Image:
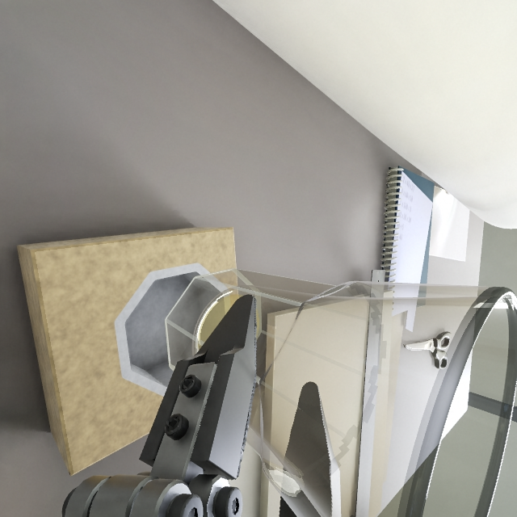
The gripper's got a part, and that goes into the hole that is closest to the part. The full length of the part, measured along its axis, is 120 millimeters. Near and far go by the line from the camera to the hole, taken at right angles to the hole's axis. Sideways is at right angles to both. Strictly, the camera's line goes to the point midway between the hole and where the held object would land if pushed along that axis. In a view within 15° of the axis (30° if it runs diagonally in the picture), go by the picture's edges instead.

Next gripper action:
Tilt the part's rear end 3° toward the top of the picture, pivoting on its leading end. Shift the part 8.9 mm toward the bottom of the picture and 3.2 mm to the near side. Then slide it straight in.
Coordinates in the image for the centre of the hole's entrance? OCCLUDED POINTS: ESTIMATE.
[182, 328]
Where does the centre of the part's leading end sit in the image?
[216, 324]
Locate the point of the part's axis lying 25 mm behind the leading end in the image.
[246, 339]
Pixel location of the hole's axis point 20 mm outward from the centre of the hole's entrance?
[201, 336]
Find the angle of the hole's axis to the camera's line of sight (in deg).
34
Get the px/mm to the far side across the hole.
1.4
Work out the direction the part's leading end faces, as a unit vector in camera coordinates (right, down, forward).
[-0.67, -0.13, 0.74]
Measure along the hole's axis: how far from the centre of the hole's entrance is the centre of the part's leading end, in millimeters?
24.5 mm
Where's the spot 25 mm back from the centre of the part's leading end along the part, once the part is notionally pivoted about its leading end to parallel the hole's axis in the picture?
[247, 336]
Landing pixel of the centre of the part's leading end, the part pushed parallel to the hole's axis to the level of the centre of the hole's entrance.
[192, 315]
